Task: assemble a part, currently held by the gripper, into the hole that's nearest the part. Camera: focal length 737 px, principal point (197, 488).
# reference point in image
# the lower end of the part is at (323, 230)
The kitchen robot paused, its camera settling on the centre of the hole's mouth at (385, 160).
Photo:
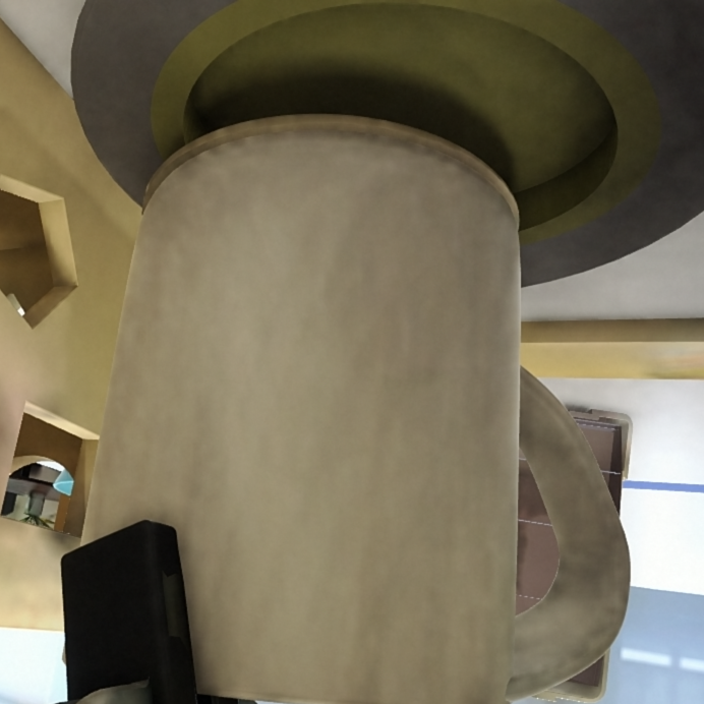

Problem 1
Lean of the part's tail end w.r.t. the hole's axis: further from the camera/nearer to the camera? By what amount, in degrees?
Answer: 2° nearer

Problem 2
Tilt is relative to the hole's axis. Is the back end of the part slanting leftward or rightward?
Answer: It slants rightward.

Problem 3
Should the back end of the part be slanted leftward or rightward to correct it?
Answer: It should be slanted leftward.

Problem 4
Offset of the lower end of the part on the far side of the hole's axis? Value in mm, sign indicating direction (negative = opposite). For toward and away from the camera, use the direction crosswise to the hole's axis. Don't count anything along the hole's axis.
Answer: 14.9

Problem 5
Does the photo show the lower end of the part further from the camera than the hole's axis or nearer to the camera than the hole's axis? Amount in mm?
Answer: 14.9 mm further

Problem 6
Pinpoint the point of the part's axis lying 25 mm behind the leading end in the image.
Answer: (312, 331)

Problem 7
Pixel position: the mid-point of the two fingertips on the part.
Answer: (137, 546)

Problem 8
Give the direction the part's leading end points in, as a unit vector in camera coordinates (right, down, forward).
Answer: [0.13, -0.97, 0.19]

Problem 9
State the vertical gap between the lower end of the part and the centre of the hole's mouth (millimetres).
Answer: 9.0

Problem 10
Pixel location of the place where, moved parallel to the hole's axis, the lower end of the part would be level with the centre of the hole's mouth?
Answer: (329, 194)
